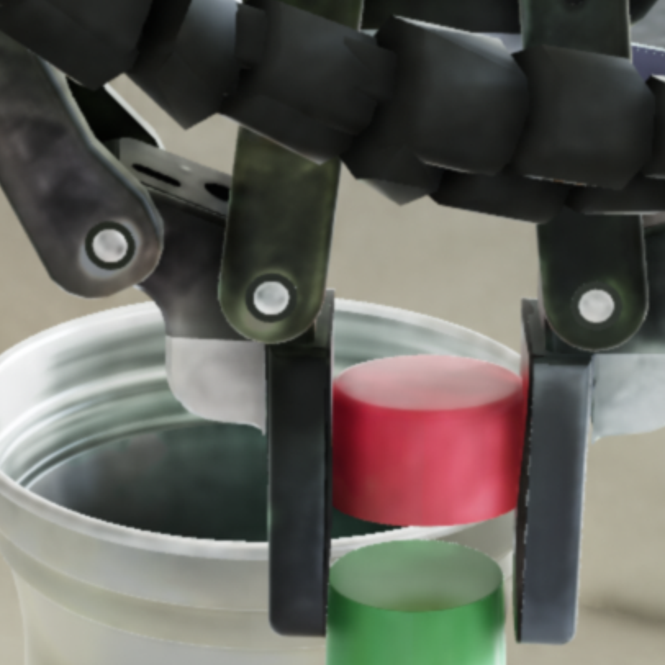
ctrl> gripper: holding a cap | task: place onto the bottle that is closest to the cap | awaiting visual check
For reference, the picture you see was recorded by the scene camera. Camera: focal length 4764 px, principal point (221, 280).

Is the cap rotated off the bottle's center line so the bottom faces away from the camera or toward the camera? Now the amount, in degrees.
toward, 4 degrees
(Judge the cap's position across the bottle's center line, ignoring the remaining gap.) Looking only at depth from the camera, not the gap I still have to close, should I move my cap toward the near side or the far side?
Toward the near side.
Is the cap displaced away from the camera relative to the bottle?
Yes
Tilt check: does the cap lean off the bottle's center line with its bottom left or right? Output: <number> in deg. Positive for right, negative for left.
0
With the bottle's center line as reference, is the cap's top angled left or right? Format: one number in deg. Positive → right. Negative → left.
0
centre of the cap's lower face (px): (425, 494)
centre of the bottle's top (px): (415, 574)
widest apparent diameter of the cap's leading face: 202 px
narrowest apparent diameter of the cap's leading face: 66 px
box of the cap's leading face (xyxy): [324, 461, 526, 527]
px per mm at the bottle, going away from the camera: 3.5
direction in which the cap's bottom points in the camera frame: [0.01, 0.96, 0.29]
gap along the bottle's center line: 0.0100 m
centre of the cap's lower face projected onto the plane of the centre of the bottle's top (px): (425, 570)
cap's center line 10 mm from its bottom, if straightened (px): (425, 416)
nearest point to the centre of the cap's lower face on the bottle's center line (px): (414, 498)
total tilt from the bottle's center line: 4 degrees
